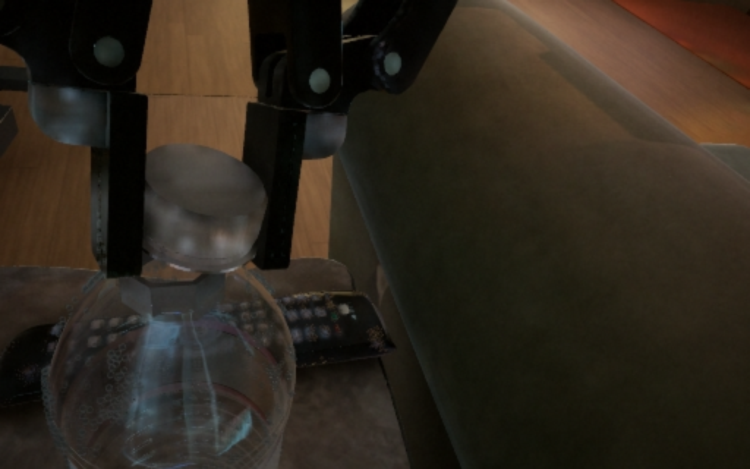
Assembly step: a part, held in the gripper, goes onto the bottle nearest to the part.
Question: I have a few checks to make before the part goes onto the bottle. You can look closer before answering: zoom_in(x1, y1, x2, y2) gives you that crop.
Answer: zoom_in(70, 110, 340, 380)
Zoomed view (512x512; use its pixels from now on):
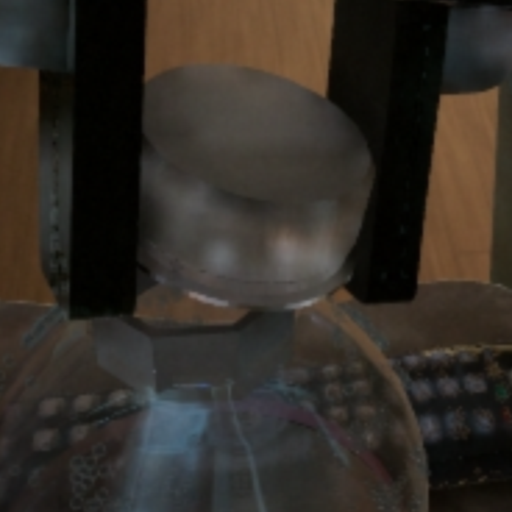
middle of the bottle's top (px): (193, 268)
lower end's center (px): (235, 225)
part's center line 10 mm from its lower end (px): (256, 160)
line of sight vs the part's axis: 52°
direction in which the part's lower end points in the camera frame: [-0.40, 0.75, 0.53]
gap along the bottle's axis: 5.8 mm
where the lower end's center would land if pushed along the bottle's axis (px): (237, 261)

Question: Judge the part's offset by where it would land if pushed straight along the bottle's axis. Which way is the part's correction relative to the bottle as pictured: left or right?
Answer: Left

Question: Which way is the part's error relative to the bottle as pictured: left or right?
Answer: Right

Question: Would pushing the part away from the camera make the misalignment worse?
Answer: Yes

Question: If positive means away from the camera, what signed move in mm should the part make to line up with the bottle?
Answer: -0.9 mm

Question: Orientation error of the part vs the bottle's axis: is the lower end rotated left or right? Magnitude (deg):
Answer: 15° left

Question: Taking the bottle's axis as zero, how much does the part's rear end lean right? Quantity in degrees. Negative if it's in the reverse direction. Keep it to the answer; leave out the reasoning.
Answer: 15
